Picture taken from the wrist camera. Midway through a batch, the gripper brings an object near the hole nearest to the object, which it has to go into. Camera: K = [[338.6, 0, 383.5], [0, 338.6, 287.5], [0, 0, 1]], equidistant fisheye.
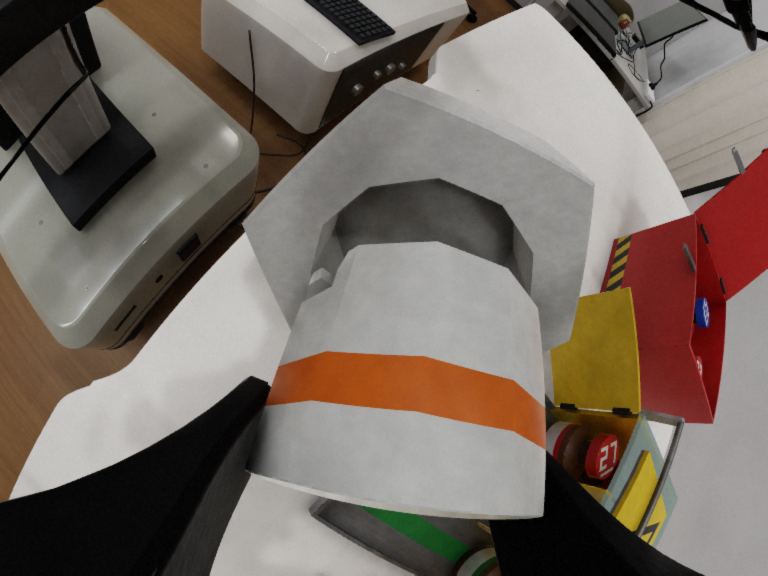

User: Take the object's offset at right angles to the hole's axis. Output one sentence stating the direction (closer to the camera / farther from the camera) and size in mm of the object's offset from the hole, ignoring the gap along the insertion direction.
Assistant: The object is 5.3 mm farther from the camera.
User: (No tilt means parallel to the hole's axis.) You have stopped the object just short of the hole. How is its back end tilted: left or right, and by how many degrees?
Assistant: Left, 3°
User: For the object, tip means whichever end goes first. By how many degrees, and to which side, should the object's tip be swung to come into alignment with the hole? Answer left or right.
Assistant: 3 degrees, left
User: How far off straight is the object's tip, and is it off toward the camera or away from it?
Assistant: 13°, toward the camera
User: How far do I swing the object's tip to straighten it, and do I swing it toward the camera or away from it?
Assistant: 13°, away from the camera
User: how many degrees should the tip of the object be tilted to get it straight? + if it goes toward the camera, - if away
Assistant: -13°
